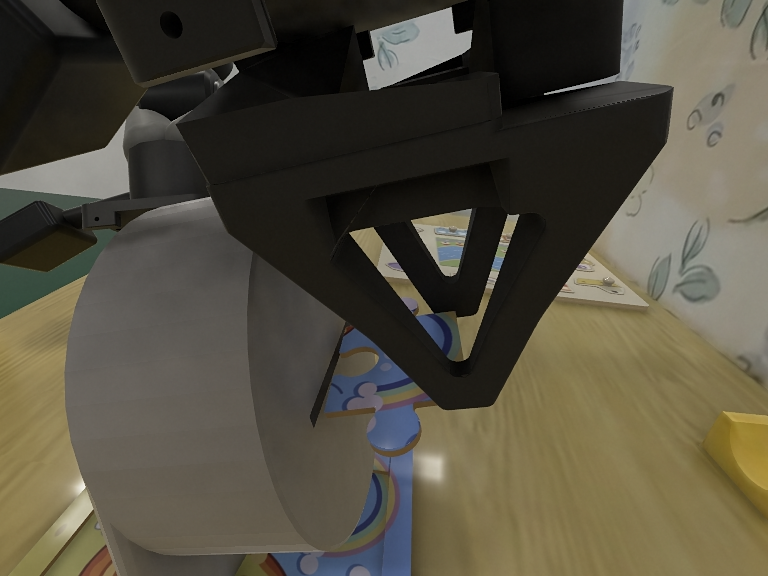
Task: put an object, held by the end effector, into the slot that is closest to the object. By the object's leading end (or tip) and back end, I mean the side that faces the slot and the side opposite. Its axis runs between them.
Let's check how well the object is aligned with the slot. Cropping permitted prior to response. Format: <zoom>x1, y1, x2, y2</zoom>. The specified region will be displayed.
<zoom>200, 186, 590, 576</zoom>
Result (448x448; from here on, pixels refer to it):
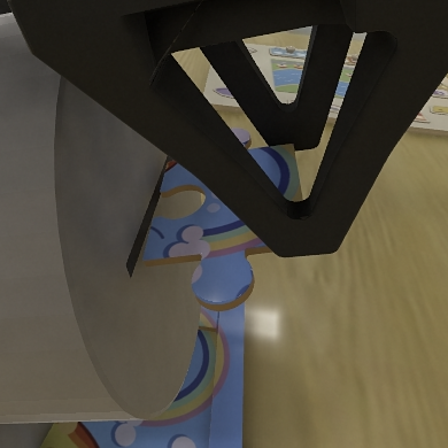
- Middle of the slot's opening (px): (159, 187)
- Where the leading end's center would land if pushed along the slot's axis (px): (150, 208)
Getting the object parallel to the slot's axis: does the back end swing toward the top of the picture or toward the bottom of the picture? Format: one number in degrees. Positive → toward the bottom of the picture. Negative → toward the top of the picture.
+1.3
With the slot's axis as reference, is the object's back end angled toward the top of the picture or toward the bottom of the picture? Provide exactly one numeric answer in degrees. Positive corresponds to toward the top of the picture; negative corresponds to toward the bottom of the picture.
+1.3
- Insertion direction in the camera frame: [-0.97, 0.14, 0.17]
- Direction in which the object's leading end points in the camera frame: [-0.97, 0.17, 0.17]
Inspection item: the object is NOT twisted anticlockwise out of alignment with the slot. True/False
False
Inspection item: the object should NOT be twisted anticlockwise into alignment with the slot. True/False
True
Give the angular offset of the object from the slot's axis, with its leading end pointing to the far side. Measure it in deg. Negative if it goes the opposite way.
+0.2
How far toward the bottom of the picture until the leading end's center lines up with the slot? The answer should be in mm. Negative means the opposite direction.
-6
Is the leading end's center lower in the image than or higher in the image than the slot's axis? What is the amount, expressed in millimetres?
Lower, 6 mm
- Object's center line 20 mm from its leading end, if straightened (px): (223, 199)
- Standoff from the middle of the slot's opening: 2 mm
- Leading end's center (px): (157, 207)
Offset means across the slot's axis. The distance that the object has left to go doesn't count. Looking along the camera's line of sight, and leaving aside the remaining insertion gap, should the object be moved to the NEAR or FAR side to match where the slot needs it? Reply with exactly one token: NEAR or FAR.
FAR
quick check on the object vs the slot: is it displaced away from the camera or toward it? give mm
toward the camera, 11 mm
